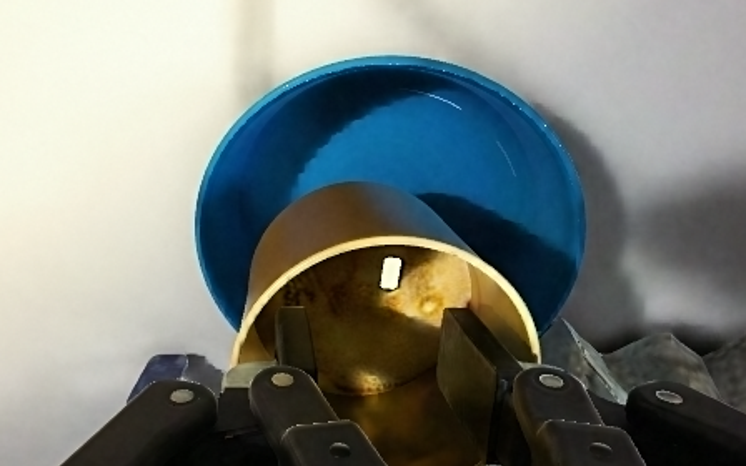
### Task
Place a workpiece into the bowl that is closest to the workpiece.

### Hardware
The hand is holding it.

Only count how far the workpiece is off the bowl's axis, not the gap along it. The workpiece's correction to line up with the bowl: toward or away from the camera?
Toward
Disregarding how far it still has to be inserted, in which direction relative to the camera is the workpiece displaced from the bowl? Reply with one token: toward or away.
away
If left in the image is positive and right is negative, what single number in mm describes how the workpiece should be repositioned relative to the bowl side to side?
-7 mm
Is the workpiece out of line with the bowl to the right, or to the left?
left
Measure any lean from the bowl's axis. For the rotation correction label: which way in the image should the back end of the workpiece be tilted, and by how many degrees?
Left, 9°
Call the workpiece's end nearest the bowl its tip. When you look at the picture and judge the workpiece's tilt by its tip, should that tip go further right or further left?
The tip should go further right.
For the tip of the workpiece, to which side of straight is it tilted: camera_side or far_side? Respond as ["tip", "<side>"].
["tip", "far_side"]
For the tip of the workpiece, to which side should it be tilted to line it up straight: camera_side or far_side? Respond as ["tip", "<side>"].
["tip", "camera_side"]
